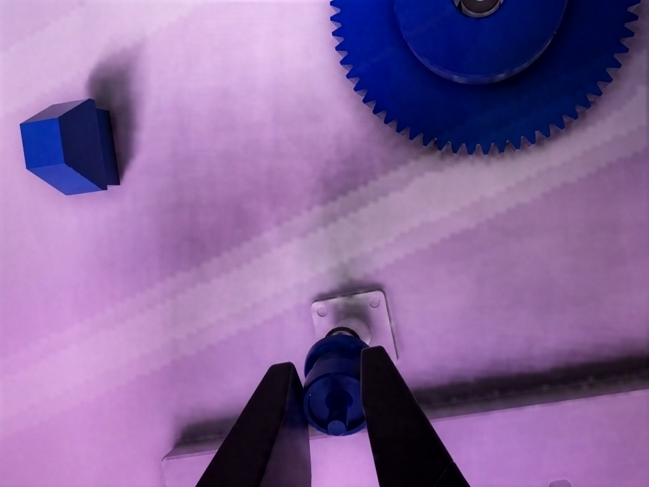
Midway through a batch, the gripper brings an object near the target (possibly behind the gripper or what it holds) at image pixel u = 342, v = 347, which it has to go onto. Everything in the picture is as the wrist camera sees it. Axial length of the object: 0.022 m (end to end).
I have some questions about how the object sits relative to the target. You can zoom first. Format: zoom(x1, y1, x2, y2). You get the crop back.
zoom(250, 290, 440, 480)
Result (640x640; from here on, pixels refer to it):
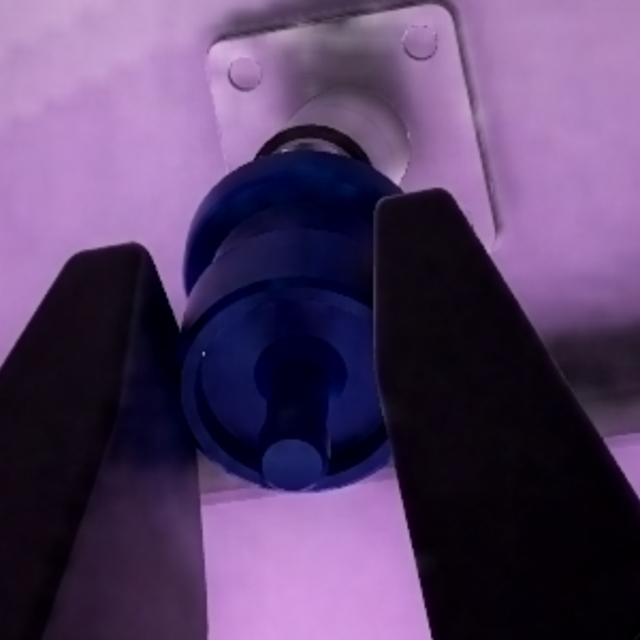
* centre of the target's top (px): x=311, y=192
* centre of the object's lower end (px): x=308, y=254
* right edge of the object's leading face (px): x=432, y=252
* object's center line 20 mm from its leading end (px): x=295, y=441
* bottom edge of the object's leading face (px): x=309, y=362
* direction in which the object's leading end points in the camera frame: [0.06, -0.34, 0.94]

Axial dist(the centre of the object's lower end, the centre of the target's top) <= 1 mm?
no
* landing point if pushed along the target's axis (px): x=331, y=224
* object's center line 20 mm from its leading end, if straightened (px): x=240, y=343

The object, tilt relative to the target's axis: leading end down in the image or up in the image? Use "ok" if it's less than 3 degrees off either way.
up

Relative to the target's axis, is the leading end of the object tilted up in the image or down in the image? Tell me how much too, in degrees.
up, 15 degrees

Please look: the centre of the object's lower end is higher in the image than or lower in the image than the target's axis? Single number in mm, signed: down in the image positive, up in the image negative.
+2.0
